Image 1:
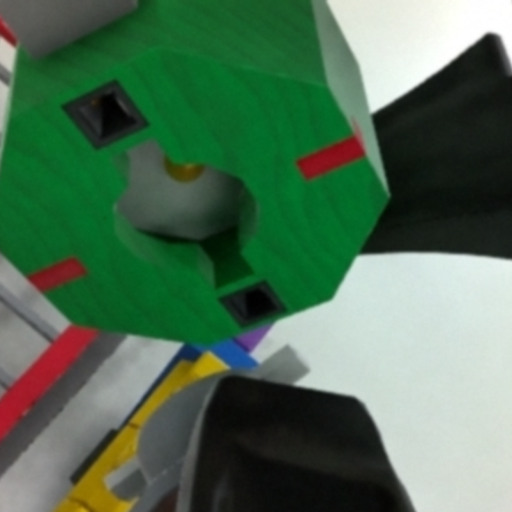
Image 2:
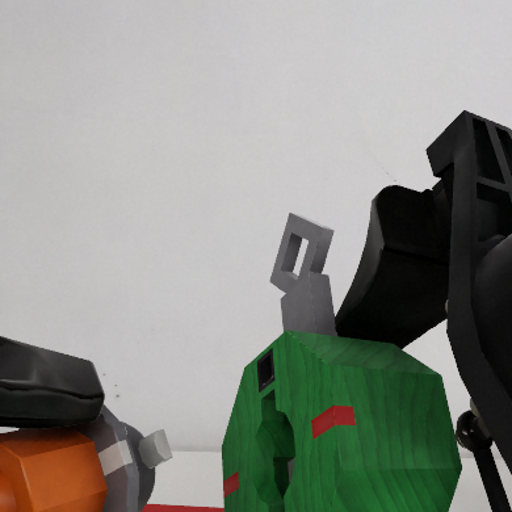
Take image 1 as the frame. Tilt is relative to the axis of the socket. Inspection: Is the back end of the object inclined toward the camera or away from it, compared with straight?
The back end is inclined 9° away from the camera.
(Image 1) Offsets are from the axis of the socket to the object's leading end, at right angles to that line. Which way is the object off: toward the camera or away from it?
Away from the camera, 2 mm.
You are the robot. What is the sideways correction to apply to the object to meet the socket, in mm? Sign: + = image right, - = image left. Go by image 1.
-1 mm
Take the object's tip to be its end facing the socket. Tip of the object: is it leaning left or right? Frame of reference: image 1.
Left.
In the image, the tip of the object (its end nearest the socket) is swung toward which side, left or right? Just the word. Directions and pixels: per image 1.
left
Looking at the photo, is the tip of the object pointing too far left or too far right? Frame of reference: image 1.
It's pointing too far left.
